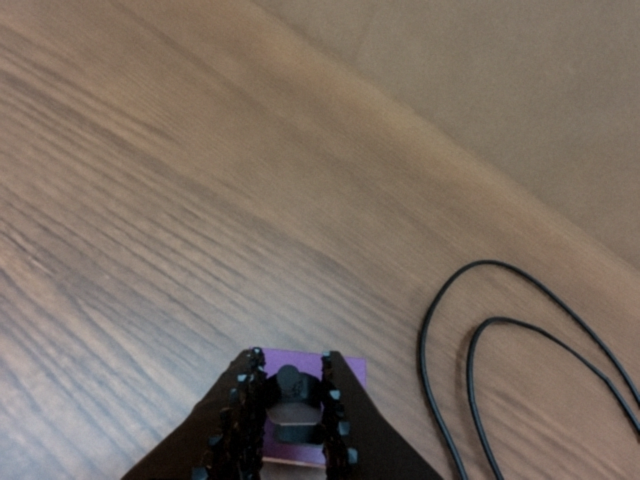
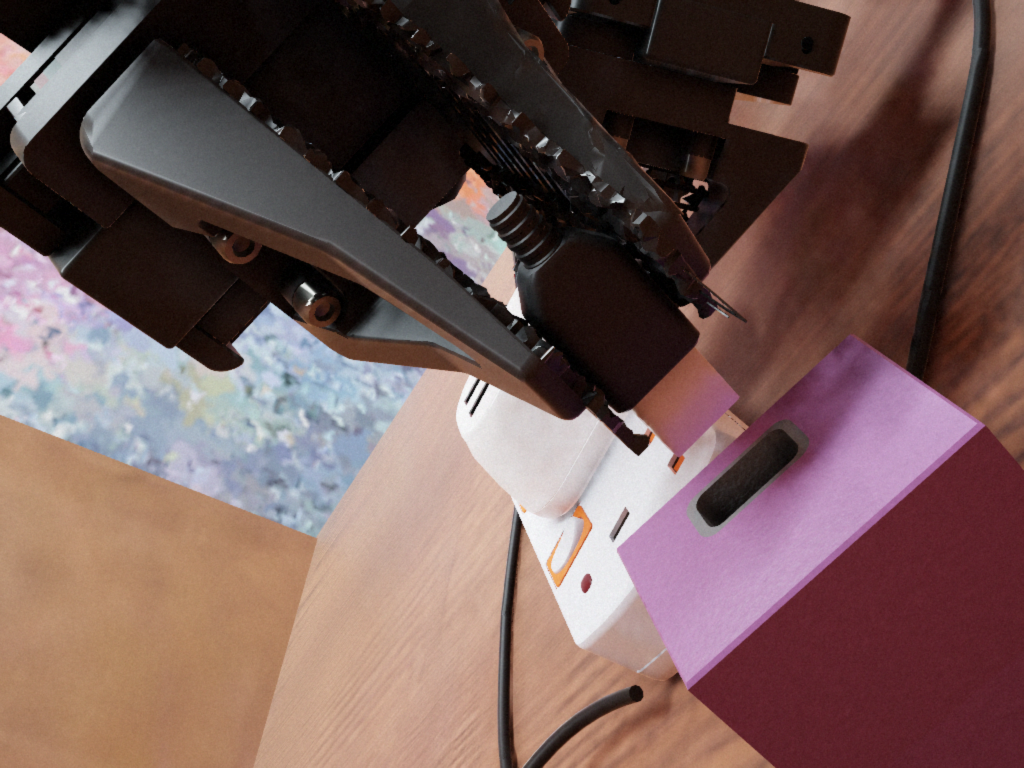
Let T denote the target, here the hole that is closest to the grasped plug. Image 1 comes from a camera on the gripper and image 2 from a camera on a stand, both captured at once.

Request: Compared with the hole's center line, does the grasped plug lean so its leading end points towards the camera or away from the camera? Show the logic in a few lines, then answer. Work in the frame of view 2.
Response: If it were straight, the grasped plug would be seen about 62° from end-on
It's seen about 59° from end-on
Its tail end leans 62 - 59 = 3° towards the camera, so its leading end points away from the camera
So: away

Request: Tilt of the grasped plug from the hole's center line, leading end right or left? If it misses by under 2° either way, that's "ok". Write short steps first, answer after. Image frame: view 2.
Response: Leading end at (702, 422)
30 mm back along its center line: (568, 277)
If it were straight, that would be at (561, 278)
The difference has a component of 5.4 px right
At about 7.66 px/mm, that's 5.4 / 7.66 = 0.7 mm
Its tail end leans asin(0.7 / 30) = 1° that way, so its leading end points left
So: ok

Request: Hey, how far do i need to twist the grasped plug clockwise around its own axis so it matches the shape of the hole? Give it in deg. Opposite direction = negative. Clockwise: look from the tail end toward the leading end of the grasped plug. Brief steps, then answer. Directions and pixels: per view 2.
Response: Across its leading end, its midline runs from (672, 452) to (733, 392)
Matched to the hole, that would run from (671, 450) to (735, 393)
So it's rolled about 7° counterclockwise
So: 7

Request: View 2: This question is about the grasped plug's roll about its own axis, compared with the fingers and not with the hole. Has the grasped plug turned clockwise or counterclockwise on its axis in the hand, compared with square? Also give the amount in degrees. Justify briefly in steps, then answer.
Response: Across its leading end, its midline runs from (672, 452) to (733, 392)
Square in the fingers, that would run from (673, 453) to (732, 391)
So it's rolled about 2° clockwise
So: clockwise, 2°

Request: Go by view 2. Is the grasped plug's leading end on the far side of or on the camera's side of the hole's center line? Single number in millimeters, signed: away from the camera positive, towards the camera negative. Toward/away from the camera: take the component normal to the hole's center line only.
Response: -1.4

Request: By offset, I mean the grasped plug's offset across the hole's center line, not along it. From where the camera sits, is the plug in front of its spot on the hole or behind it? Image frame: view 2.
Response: in front

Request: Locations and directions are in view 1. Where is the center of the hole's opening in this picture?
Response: (302, 427)

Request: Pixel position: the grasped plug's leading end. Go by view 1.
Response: (298, 417)

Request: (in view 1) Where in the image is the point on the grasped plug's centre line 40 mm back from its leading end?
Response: (288, 379)

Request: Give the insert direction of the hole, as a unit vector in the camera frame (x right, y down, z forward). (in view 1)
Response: [-0.01, 0.61, 0.80]

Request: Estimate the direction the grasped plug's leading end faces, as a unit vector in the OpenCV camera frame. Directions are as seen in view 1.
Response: [0.01, 0.65, 0.76]

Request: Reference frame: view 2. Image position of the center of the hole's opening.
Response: (745, 477)

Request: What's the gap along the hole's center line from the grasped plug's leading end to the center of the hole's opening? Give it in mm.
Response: 12.0 mm

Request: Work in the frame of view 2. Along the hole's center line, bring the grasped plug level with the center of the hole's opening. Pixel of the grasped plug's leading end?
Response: (755, 475)

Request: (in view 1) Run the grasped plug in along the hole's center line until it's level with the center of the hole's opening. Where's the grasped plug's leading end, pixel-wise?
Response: (299, 422)
